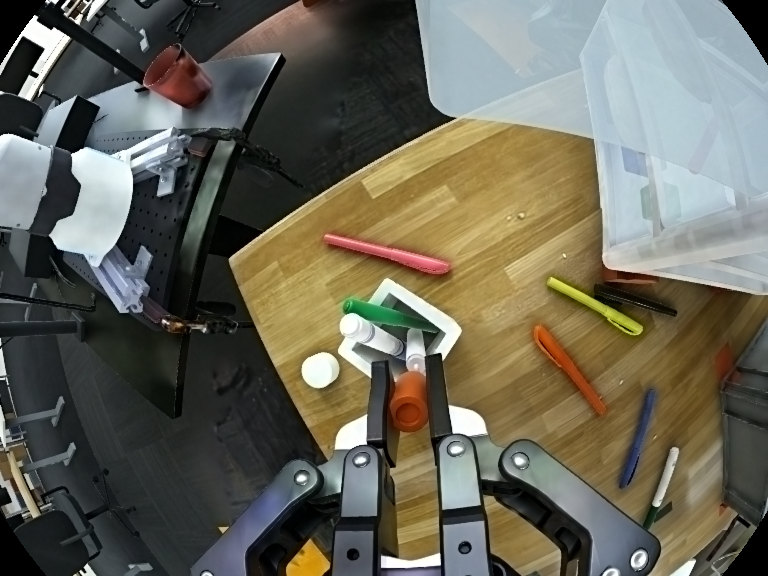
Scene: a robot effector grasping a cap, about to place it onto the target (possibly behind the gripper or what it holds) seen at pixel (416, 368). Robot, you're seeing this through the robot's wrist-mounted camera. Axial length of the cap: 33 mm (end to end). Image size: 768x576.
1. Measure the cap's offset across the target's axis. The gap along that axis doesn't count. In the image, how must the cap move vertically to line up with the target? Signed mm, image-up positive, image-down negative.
-4 mm
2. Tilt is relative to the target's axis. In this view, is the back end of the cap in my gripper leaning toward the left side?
No
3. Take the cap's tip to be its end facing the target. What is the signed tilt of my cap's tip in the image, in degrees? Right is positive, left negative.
-1.9°
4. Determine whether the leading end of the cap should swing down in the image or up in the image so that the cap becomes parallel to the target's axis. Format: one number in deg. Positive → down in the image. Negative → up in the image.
1.2
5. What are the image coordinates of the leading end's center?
(412, 387)
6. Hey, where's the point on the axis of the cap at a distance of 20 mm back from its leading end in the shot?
(410, 402)
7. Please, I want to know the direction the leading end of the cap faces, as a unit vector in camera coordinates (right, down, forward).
[0.13, 0.03, 0.99]
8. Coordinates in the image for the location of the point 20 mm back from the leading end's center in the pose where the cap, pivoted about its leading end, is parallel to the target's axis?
(408, 401)
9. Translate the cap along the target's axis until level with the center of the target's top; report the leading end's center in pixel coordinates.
(419, 362)
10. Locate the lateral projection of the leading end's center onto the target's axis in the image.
(408, 396)
